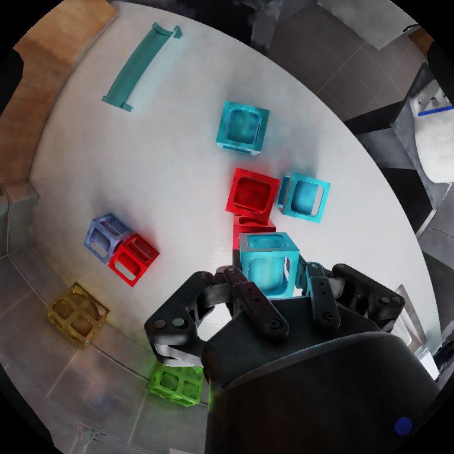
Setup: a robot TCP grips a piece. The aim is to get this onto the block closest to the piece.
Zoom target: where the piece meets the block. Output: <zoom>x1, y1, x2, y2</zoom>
<zoom>200, 210, 310, 320</zoom>
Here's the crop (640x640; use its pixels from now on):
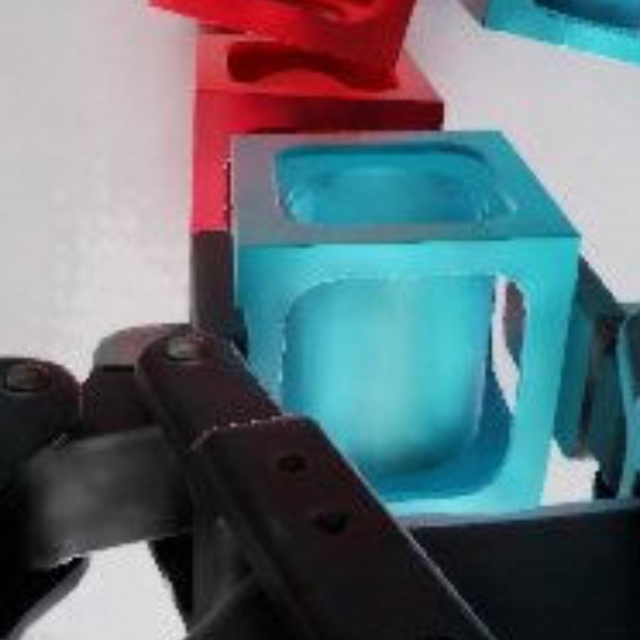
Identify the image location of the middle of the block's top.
(314, 214)
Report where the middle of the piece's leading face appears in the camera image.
(363, 257)
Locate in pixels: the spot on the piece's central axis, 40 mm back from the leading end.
(407, 377)
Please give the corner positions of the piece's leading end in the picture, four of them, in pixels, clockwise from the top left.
(230, 133), (501, 128), (479, 366), (229, 376)
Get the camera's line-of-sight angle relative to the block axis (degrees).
23°
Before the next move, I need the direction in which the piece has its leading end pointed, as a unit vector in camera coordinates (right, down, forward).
[0.01, -0.28, 0.96]
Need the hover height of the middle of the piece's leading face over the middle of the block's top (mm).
16.9 mm
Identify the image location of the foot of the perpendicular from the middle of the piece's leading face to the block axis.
(323, 253)
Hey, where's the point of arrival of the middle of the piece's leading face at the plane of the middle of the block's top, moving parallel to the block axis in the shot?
(350, 219)
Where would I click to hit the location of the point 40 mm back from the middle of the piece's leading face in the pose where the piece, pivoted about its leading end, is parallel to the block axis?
(400, 378)
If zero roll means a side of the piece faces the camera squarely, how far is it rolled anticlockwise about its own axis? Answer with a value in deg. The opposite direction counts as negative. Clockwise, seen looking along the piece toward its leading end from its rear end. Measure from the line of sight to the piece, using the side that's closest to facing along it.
-21
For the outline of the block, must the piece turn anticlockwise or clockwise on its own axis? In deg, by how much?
clockwise, 2°
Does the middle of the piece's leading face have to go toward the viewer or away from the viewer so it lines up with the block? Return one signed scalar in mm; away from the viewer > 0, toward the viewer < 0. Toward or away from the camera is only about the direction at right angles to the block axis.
-2.9
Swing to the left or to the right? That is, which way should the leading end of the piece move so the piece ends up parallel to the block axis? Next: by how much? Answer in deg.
right, 1°
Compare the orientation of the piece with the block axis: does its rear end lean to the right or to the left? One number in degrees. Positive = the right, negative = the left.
+1
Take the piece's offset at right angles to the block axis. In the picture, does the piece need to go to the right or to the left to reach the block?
It needs to go to the left.
